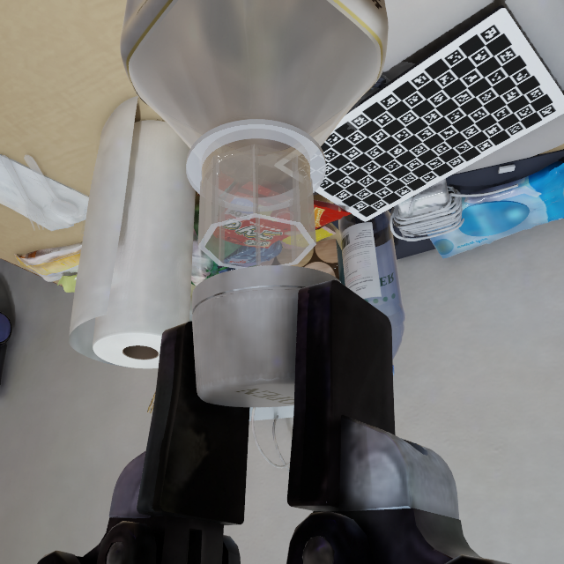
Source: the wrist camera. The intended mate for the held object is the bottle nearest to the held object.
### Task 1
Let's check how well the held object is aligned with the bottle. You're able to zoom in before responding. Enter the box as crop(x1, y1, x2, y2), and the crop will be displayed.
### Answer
crop(130, 110, 430, 410)
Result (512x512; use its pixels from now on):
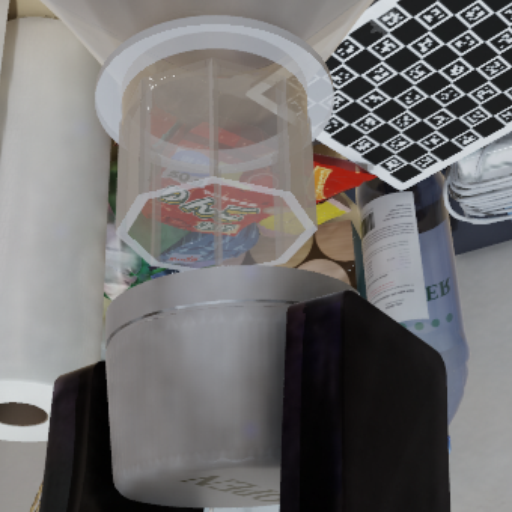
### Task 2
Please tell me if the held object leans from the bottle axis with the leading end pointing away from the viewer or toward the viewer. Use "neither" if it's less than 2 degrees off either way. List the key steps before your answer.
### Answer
If it were straight, the held object would be seen about 65° from end-on
It's seen about 71° from end-on
Its tail end leans 71 - 65 = 6° away from the viewer, so its leading end points toward the viewer
=> toward
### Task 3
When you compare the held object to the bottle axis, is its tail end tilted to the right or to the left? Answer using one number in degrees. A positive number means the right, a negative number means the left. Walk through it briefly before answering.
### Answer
Leading end at (235, 313)
20 mm back along its center line: (242, 479)
If it were straight, that would be at (238, 475)
The difference has a component of 4.1 px to the right
At about 8.86 px/mm, that's 4.1 / 8.86 = 0.5 mm
Its tail end leans asin(0.5 / 20) = 1° that way, so its leading end points to the left
=> +1
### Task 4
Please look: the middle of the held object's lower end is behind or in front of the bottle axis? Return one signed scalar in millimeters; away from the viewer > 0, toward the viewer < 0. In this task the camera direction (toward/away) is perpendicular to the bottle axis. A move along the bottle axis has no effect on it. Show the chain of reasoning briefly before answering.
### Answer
Leading end at (235, 313), bottle at (217, 230)
Gap along the axis ≈ 12.8 mm
Pushed straight on, it lands at (233, 221)
Its miss has a component of 9.0 px toward the viewer
Scale that way ≈ 3.92 px/mm
Offset = 9.0 / 3.92 = 2.3 mm
=> -2.3
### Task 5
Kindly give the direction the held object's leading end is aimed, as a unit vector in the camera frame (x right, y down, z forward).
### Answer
[-0.05, -0.94, 0.34]
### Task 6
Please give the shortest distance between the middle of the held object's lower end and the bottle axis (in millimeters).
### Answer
3.1
